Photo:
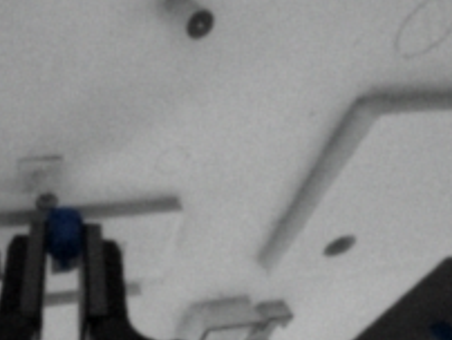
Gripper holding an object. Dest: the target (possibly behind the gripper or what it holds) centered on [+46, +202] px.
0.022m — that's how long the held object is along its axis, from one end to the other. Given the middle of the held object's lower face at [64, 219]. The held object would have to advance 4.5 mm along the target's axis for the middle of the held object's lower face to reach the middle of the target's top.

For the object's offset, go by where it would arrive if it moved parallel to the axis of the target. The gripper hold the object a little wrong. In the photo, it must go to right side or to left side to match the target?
Left side

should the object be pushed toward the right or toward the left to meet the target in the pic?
toward the left

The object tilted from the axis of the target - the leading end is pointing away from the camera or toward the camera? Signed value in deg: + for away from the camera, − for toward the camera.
-2

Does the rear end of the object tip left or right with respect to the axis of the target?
left

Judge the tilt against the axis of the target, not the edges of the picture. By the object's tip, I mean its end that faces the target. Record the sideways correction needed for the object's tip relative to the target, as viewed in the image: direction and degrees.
Left, 12°

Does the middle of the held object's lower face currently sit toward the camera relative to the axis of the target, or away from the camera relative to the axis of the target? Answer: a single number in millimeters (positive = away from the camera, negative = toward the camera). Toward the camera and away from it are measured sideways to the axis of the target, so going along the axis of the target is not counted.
6.3

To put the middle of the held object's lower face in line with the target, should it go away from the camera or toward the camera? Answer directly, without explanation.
toward
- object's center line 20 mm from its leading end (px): [63, 261]
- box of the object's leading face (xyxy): [45, 206, 83, 230]
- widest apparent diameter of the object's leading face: 37 px
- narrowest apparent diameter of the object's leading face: 25 px
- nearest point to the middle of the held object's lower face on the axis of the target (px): [48, 210]
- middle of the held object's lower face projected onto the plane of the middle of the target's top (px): [62, 211]
